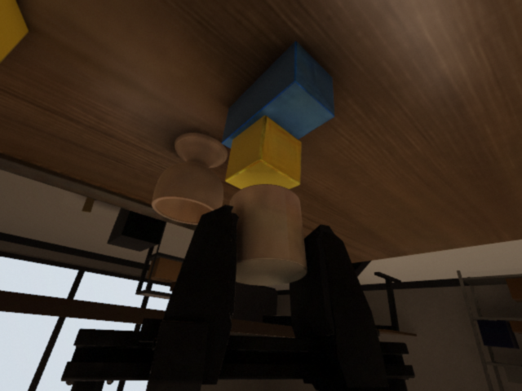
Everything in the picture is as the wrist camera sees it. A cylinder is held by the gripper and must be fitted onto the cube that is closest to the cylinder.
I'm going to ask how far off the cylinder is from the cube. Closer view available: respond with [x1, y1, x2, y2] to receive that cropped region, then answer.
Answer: [140, 70, 400, 330]
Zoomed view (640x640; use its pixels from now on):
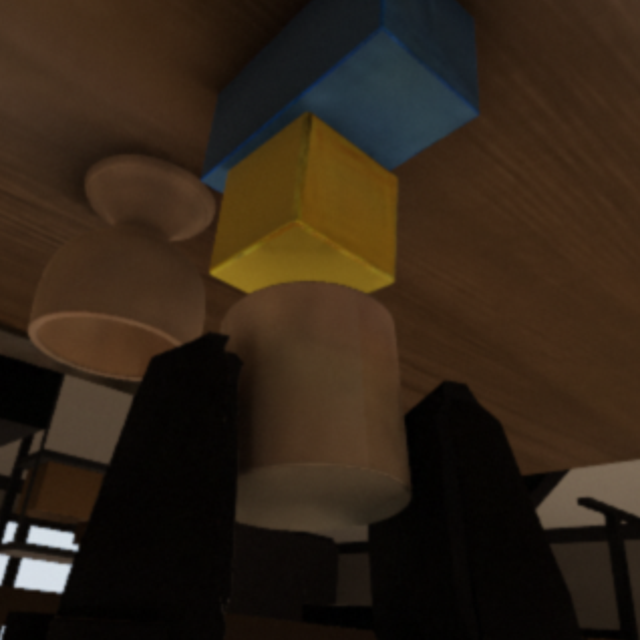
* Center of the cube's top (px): (300, 278)
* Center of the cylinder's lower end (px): (307, 332)
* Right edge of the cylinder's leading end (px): (393, 334)
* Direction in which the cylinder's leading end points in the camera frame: [0.00, -0.82, 0.58]
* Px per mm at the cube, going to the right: 4.7
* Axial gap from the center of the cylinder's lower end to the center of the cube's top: 21.0 mm
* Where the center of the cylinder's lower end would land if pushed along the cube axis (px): (316, 233)
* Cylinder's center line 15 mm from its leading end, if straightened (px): (299, 414)

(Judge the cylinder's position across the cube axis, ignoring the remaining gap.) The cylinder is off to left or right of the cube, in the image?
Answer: Right

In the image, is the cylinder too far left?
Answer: No

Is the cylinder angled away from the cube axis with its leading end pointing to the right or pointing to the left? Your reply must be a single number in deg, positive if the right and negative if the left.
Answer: -5

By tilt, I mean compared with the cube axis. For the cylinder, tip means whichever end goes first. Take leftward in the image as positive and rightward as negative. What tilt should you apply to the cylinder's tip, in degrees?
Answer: -5°

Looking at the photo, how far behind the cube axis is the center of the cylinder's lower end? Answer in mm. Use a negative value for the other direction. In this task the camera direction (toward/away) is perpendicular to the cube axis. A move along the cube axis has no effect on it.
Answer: -17.2

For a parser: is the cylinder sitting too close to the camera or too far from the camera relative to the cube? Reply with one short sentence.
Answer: It is too close to the camera.

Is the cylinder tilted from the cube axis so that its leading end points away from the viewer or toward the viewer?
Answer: Away
